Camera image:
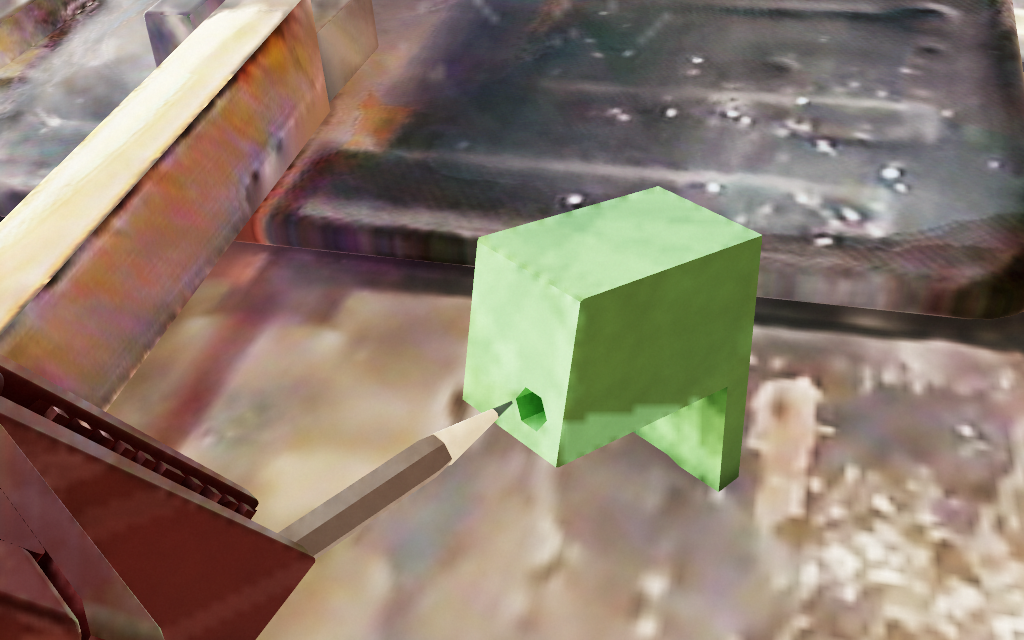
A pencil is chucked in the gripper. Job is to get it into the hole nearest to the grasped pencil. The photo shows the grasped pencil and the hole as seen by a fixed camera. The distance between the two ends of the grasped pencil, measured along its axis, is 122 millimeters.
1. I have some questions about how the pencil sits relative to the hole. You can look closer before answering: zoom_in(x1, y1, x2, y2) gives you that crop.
zoom_in(410, 330, 590, 510)
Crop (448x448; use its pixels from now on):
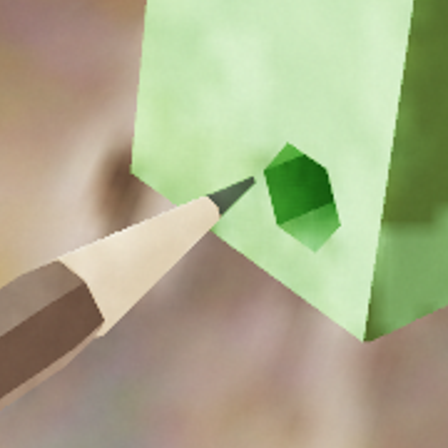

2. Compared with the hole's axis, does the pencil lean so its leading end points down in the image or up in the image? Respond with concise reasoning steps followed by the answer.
Leading end at [253, 179]
20 mm back along its center line: [30, 328]
If it were straight, that would be at [30, 272]
The difference has a component of 52.6 px down in the image
At about 14.98 px/mm, that's 52.6 / 14.98 = 3.5 mm
Its rear end leans asin(3.5 / 20) = 10° that way, so its leading end points up in the image
Answer: Up

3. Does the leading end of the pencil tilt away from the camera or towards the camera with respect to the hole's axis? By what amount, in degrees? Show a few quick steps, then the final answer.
If it were straight, the pencil would be seen about 53° from end-on
It's seen about 65° from end-on
Its rear end leans 65 - 53 = 12° away from the camera, so its leading end points towards the camera
Answer: 12 deg towards

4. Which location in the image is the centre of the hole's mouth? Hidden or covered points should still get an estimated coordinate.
[301, 197]

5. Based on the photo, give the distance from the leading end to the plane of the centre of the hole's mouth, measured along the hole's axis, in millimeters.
3.3

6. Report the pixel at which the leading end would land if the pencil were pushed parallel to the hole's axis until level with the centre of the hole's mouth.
[287, 165]
